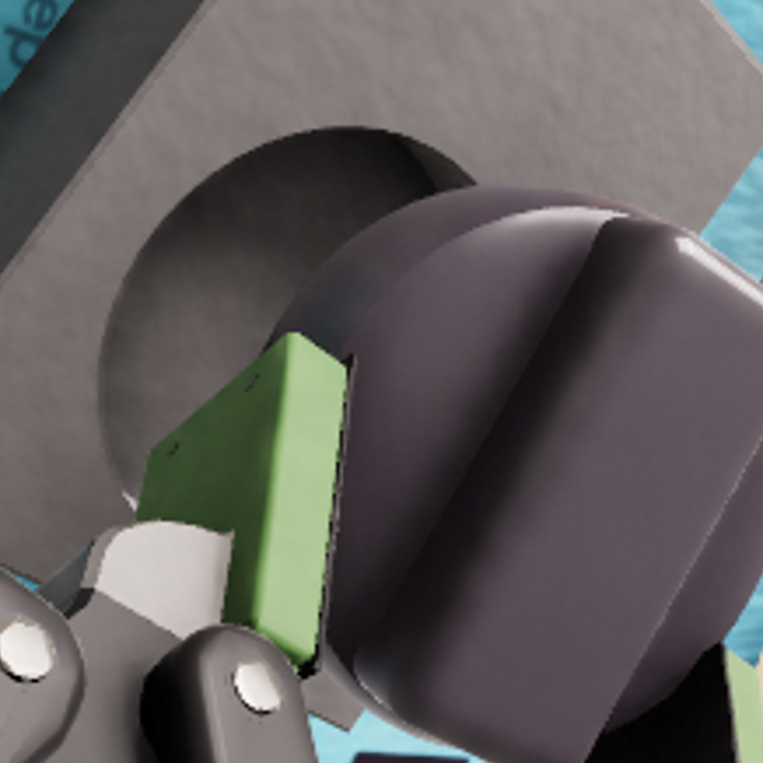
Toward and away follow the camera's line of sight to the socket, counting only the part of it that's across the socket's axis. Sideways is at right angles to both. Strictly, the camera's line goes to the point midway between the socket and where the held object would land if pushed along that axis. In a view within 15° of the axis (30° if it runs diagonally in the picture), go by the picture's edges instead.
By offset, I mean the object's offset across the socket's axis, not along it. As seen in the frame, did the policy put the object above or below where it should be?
Above
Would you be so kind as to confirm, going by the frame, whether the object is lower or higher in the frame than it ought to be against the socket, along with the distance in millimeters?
Higher, 2.6 mm
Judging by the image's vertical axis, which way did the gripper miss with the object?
Up
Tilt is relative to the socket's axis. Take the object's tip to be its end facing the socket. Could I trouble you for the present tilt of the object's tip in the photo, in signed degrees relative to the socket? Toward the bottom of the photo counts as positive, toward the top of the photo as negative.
+4°
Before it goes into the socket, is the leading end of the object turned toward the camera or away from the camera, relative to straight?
away
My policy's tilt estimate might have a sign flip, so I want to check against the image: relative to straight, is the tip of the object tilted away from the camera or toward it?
The tip is tilted away from the camera.
